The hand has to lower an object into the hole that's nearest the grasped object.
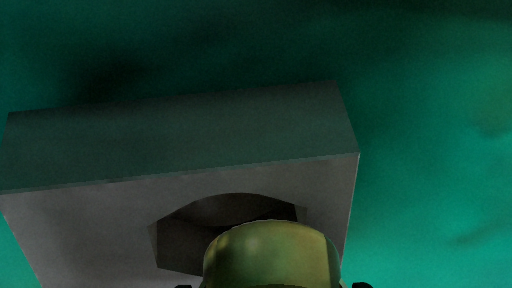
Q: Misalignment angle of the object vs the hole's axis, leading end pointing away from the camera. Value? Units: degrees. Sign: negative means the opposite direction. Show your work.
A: If it were straight, the object would be seen about 57° from end-on
It's seen about 58° from end-on
Its tail end leans 58 - 57 = 1° farther from the camera, so its leading end points closer to the camera
=> -1
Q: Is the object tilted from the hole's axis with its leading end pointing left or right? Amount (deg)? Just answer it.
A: right, 7°
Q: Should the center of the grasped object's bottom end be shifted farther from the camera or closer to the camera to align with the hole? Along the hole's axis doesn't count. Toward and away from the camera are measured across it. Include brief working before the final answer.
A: Leading end at [270, 251], hole at [229, 238]
Gap along the axis ≈ 2.1 mm
Pushed straight in, it lands at [269, 242]
Its miss has a component of 9.4 px farther from the camera
Scale that way ≈ 2.86 px/mm
Offset = 9.4 / 2.86 = 3.3 mm
=> closer
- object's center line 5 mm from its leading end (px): [271, 273]
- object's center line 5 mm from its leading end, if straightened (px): [274, 273]
